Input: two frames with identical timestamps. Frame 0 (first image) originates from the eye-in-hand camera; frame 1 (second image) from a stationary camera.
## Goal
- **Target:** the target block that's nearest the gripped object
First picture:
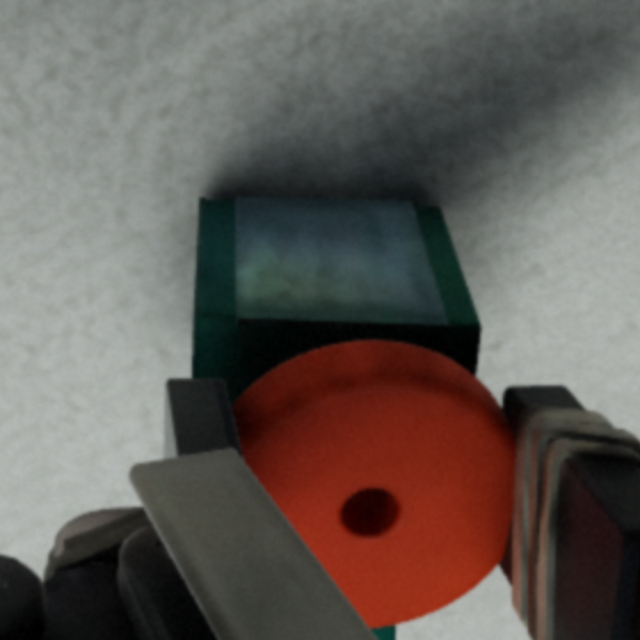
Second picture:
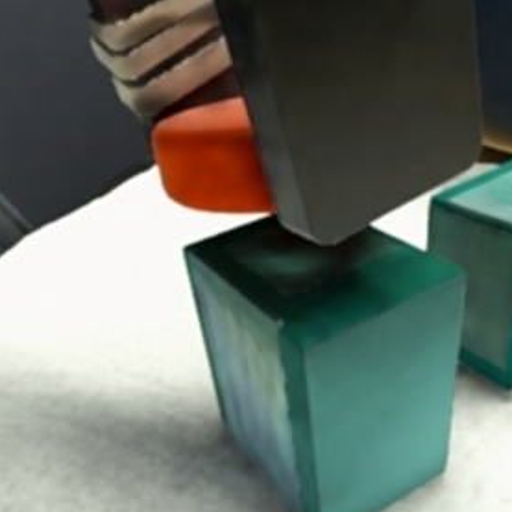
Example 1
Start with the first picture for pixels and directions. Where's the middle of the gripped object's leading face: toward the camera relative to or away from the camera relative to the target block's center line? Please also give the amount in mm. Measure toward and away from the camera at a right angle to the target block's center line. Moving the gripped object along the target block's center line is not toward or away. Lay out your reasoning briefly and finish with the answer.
The first picture: leading end at (355, 465), target block at (331, 413)
The second picture: leading end at (298, 176), target block at (307, 251)
Let g be the gap along the axis, d the offset away from the first picture's camera, and s the offset to the right in the first picture
s ≈ 2.0 mm
In the first picture it looks 6.3 mm out along the axis: 0.51 g + 0.86 d - 0.01 s = 6.3
In the second picture it looks 10.1 mm out along the axis: 0.89 g + 0.31 d + 0.35 s = 10.1
Solving: g = 10.1 mm, d = 1.4 mm
Answer: 1.4 mm away

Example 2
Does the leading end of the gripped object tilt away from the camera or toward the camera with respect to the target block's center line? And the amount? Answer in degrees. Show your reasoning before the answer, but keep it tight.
Leading end at (355, 465)
10 mm back along its center line: (372, 517)
If it were straight, that would be at (362, 513)
The difference has a component of 5.5 px away from the camera
At about 7.43 px/mm, that's 5.5 / 7.43 = 0.7 mm
Its tail end leans asin(0.7 / 10) = 4° that way, so its leading end points toward the camera
Answer: 4 degrees toward

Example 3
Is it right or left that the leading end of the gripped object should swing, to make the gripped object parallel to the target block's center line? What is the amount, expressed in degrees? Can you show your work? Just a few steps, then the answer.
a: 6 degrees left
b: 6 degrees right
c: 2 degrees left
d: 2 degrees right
Leading end at (355, 465)
10 mm back along its center line: (372, 517)
If it were straight, that would be at (362, 513)
The difference has a component of 9.7 px right
At about 8.99 px/mm, that's 9.7 / 8.99 = 1.1 mm
Its tail end leans asin(1.1 / 10) = 6° that way, so its leading end points left
Answer: b

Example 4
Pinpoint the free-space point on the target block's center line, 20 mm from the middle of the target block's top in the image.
(342, 504)

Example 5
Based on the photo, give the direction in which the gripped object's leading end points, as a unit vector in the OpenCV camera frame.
[-0.01, -0.46, 0.89]

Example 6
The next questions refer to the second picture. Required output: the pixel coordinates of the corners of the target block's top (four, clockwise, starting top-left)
(175, 241), (314, 191), (468, 263), (297, 343)

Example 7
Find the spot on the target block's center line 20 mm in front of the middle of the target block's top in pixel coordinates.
(294, 103)

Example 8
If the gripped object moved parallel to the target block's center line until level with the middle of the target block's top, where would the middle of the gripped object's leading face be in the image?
(304, 243)

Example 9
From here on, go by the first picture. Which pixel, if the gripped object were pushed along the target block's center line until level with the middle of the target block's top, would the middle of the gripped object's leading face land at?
(349, 421)
